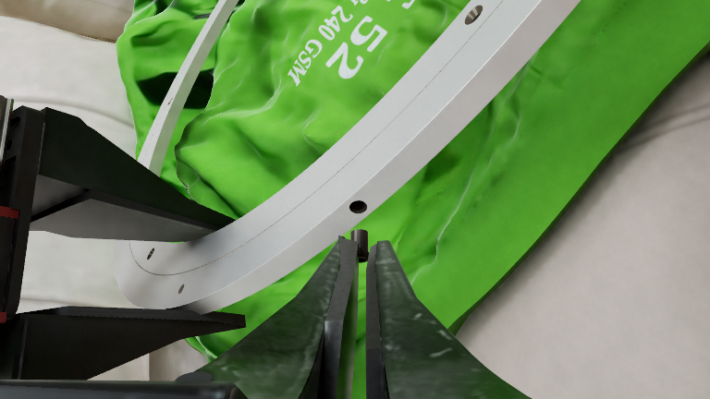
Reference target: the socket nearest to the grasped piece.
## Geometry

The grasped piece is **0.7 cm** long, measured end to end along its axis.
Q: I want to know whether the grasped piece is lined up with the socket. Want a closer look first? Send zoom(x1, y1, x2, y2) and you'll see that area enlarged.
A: zoom(320, 170, 420, 270)
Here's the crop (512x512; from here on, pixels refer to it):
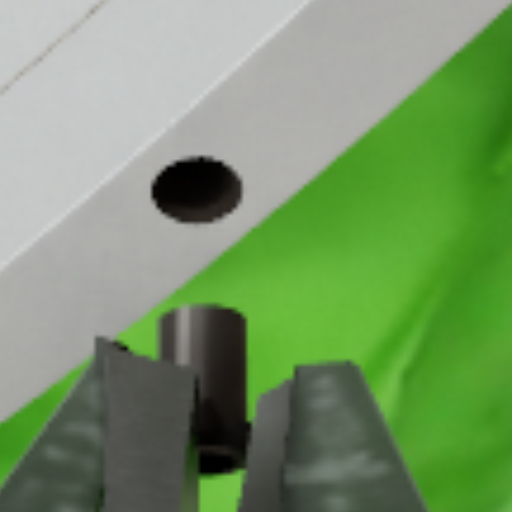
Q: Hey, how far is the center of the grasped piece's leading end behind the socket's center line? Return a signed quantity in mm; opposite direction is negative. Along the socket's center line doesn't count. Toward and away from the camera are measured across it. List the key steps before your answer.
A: Leading end at (201, 321), socket at (197, 191)
Gap along the axis ≈ 8.5 mm
Pushed straight in, it lands at (197, 200)
Its miss has a component of 9.0 px away from the viewer
Scale that way ≈ 15.07 px/mm
Offset = 9.0 / 15.07 = 0.6 mm
Answer: 0.6
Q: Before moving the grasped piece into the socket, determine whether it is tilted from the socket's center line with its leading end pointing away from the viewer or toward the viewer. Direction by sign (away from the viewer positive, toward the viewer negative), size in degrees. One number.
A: -22
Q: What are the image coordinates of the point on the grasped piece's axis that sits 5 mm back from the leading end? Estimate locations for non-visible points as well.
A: (203, 421)
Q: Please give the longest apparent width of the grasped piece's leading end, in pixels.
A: 88 px
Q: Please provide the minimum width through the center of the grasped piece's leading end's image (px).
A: 34 px
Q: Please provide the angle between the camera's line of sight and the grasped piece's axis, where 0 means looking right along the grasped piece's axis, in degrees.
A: 67 degrees
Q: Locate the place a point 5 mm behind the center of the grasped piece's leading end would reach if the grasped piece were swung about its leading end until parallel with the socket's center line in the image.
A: (204, 398)
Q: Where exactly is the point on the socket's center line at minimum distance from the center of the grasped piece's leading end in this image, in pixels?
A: (202, 312)
